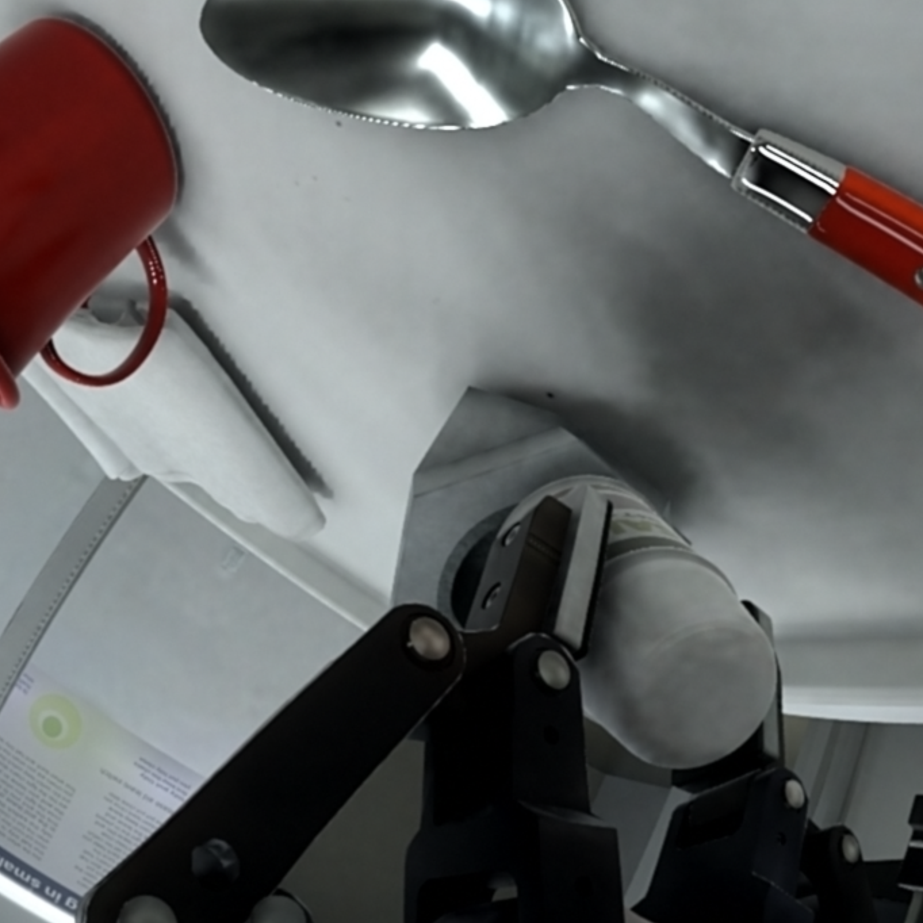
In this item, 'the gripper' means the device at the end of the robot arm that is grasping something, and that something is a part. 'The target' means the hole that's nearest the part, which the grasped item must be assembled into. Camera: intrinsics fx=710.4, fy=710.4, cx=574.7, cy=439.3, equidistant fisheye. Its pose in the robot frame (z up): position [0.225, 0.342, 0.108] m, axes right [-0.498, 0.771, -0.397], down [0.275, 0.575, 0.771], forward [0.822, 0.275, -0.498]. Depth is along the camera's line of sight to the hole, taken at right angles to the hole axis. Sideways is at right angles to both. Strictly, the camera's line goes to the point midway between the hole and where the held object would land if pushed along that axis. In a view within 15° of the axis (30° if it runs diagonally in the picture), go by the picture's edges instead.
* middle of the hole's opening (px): (541, 600)
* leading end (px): (581, 565)
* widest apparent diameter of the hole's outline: 181 px
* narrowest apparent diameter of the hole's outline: 164 px
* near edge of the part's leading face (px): (538, 488)
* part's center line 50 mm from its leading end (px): (658, 649)
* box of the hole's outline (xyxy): [450, 514, 628, 680]
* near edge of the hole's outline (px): (497, 526)
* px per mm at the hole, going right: 3.9
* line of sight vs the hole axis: 24°
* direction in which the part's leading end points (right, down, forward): [-0.27, -0.14, 0.95]
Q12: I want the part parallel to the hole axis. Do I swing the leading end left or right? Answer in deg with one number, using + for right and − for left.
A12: +3
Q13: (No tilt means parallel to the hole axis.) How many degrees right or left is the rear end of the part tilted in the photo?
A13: 3° right.
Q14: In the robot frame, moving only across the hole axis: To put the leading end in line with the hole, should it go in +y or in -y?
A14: -y
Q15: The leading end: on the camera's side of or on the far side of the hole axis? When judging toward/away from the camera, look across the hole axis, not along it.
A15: camera's side
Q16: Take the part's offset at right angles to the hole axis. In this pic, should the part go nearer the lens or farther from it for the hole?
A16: Farther
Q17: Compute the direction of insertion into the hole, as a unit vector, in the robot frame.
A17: [0.86, 0.00, -0.51]
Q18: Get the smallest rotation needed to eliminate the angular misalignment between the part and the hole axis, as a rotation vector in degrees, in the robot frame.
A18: [1, 2, 1]
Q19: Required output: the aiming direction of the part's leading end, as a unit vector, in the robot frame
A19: [0.88, -0.03, -0.48]
